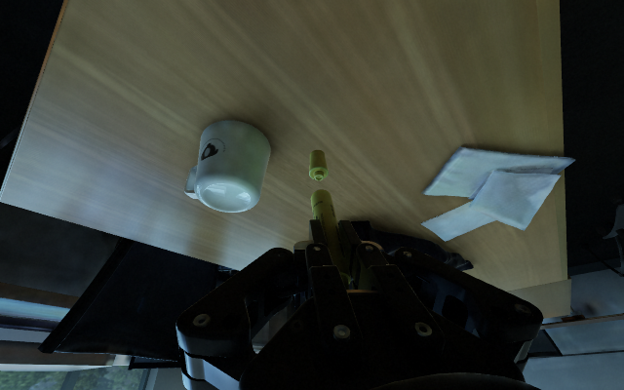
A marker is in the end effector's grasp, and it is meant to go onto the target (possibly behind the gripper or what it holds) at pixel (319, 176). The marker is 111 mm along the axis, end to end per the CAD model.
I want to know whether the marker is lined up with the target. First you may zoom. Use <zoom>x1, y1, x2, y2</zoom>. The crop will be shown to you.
<zoom>270, 160, 370, 260</zoom>
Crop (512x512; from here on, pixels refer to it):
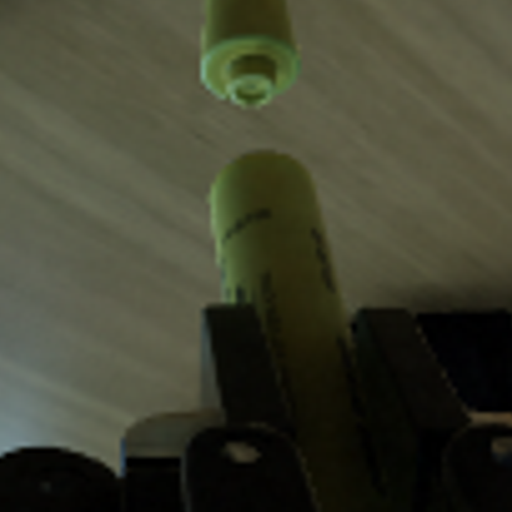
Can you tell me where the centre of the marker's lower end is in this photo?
[262, 192]
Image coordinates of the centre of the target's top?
[252, 83]
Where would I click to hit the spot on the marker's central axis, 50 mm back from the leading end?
[298, 381]
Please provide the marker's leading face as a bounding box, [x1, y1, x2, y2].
[209, 147, 314, 236]
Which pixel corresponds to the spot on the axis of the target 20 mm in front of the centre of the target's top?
[260, 170]
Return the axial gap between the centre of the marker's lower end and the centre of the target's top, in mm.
24 mm
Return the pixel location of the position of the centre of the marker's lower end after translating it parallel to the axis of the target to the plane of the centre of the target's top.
[252, 85]
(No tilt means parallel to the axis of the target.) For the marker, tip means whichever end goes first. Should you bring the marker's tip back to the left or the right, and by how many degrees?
The right, 3°
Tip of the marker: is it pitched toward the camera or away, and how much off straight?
Away, 22°
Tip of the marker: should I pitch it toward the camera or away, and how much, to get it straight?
Toward, 22°
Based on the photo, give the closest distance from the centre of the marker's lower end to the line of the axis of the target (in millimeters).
0 mm
